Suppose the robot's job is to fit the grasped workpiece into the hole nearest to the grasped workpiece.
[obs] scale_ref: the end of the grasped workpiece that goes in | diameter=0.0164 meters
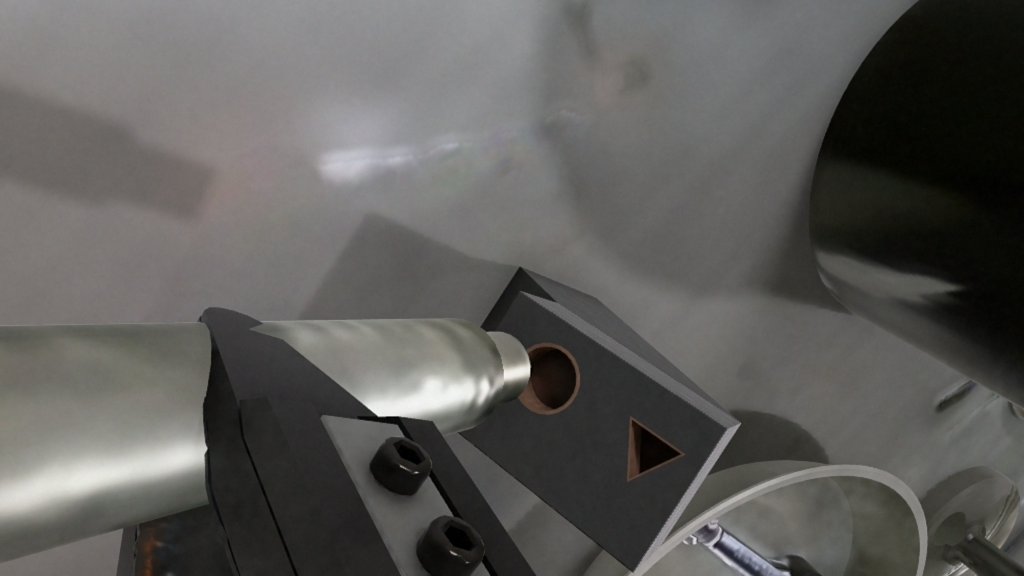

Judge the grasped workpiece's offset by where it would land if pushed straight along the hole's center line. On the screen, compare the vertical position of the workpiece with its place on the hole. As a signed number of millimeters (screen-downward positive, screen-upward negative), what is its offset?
-2.0 mm
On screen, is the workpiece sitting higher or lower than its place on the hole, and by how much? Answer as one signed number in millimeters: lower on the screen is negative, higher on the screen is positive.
+2.0 mm
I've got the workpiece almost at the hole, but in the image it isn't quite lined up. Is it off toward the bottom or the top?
top
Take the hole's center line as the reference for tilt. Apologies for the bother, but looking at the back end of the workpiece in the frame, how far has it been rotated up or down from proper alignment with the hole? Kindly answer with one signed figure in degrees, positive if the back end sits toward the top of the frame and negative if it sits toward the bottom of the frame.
-6°
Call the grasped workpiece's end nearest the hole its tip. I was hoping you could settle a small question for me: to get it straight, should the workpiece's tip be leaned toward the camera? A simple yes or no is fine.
No
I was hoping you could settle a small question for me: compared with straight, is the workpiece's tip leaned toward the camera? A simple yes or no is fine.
Yes
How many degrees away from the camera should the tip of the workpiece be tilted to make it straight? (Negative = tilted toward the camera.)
4°
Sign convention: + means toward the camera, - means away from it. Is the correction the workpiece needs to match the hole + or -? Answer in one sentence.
The correction is -.
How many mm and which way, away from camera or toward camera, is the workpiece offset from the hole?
1.1 mm toward the camera.
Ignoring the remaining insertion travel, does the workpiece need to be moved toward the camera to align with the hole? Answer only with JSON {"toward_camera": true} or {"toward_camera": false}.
{"toward_camera": false}
